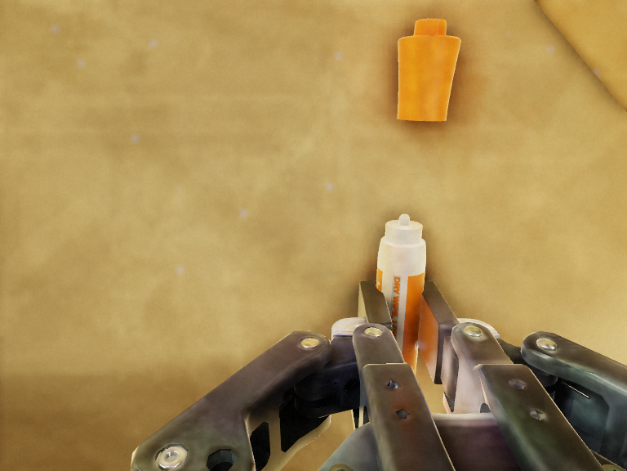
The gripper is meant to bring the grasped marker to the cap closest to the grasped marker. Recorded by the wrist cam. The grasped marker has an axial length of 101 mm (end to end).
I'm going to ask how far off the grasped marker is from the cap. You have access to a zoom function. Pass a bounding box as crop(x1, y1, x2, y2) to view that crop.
crop(290, 100, 550, 360)
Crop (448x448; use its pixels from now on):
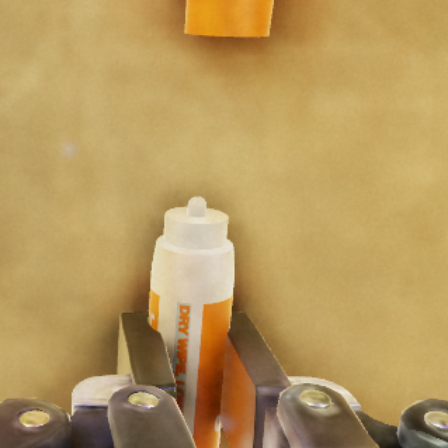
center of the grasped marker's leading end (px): (197, 196)
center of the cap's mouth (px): (226, 33)
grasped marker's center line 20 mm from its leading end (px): (191, 288)
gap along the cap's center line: 32.0 mm
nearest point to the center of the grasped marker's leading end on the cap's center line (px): (209, 198)
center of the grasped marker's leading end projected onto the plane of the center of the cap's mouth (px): (213, 33)
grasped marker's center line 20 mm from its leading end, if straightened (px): (189, 287)
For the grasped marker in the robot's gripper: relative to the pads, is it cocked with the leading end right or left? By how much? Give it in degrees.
0.1 degrees right
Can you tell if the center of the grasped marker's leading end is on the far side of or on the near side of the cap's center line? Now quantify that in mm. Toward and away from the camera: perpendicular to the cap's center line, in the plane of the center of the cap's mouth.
Hard to tell from this view: somewhere between 15.0 mm to the near side and 4.0 mm to the far side. A closer look or another angle would help.
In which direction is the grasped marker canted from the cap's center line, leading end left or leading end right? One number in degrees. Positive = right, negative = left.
-1.1
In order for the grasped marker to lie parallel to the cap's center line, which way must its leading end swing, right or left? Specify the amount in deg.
1.1 degrees right
